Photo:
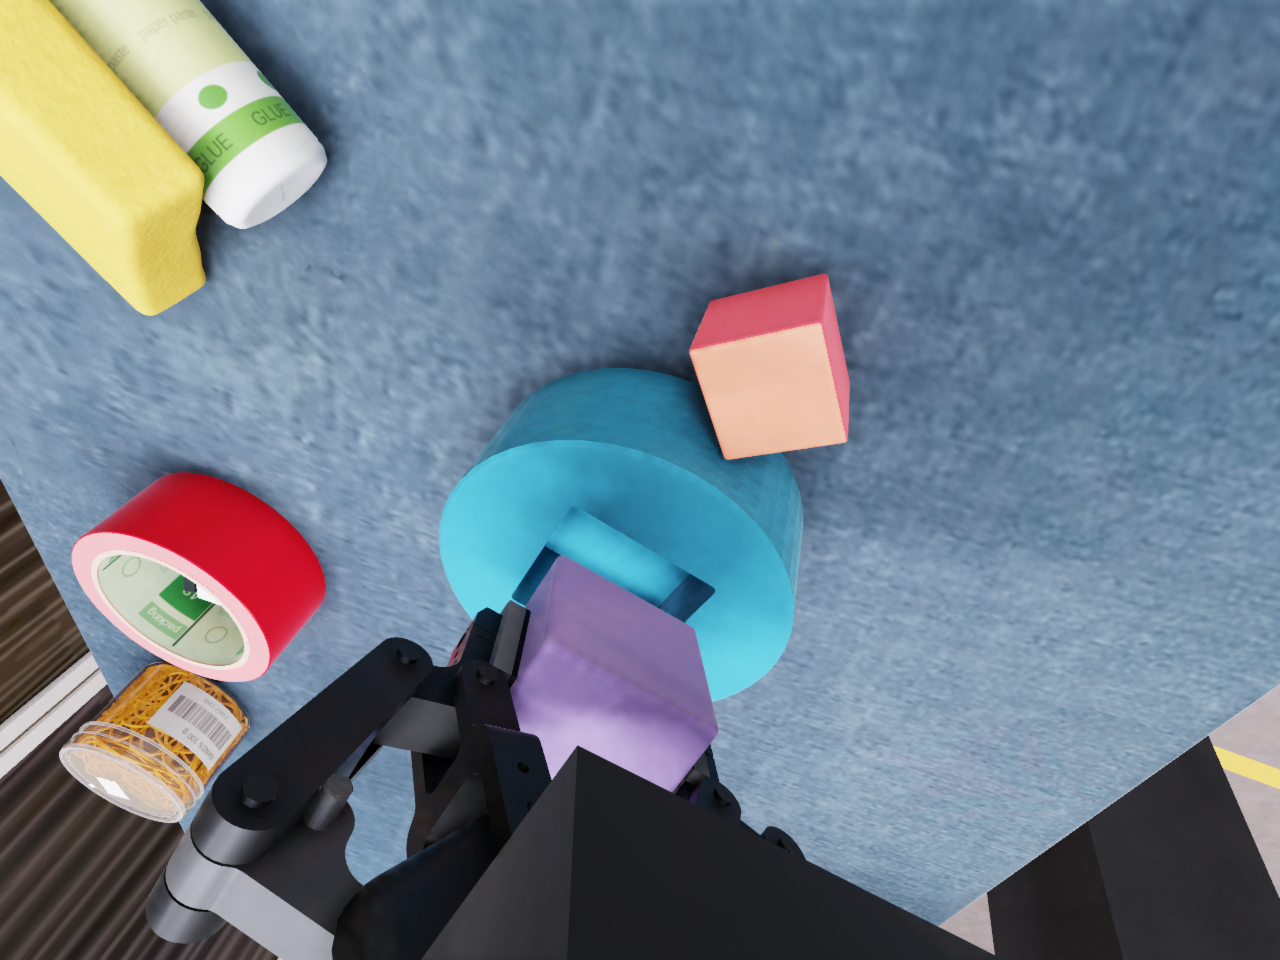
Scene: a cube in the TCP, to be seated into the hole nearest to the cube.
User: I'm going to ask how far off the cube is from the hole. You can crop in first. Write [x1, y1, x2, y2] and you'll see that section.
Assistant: [320, 350, 810, 840]
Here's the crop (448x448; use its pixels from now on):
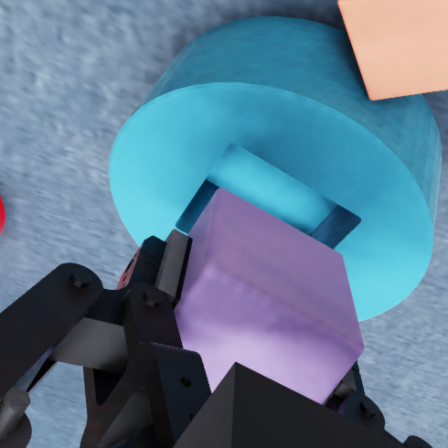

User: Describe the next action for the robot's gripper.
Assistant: Tilt the cube's tail end 10 degrees to the left and 24 degrees further from the camera, pivoting on its leading end. Roll it 2 degrees anticlockwise, as seen from its tail end. Then slide it straight in.

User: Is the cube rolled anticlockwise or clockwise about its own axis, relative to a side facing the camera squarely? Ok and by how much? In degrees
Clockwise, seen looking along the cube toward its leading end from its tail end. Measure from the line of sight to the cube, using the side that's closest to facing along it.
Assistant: Clockwise, 29 degrees

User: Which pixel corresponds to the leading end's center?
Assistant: (243, 277)

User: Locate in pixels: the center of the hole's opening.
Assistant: (262, 223)

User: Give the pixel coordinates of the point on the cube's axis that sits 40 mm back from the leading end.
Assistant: (239, 353)

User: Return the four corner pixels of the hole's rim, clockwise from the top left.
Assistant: (230, 141), (363, 219), (289, 291), (173, 226)

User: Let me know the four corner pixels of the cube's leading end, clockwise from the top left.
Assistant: (219, 183), (344, 253), (264, 362), (142, 301)

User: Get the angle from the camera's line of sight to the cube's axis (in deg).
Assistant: 32 degrees

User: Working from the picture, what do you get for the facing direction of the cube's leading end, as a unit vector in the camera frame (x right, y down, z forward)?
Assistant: [-0.05, -0.30, 0.95]

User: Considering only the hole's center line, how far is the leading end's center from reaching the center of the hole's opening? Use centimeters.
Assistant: 2.7 cm

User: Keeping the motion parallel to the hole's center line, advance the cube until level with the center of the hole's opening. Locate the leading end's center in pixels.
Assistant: (265, 221)
